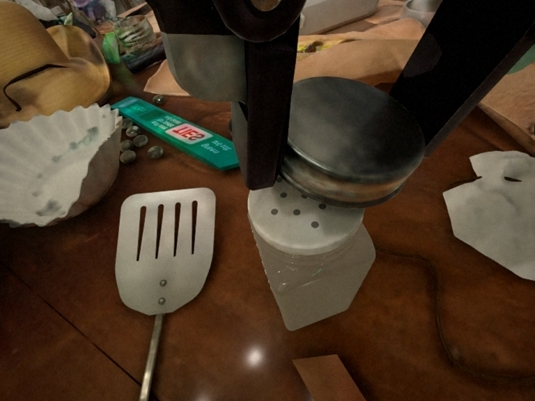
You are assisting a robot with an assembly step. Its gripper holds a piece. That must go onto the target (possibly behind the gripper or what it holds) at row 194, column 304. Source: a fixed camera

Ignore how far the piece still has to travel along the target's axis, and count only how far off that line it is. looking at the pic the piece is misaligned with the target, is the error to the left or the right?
to the right
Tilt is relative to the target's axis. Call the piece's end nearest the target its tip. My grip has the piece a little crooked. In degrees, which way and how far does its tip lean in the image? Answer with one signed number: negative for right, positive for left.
14.9°
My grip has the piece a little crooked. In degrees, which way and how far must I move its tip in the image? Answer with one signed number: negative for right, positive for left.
-14.9°
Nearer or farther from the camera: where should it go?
nearer
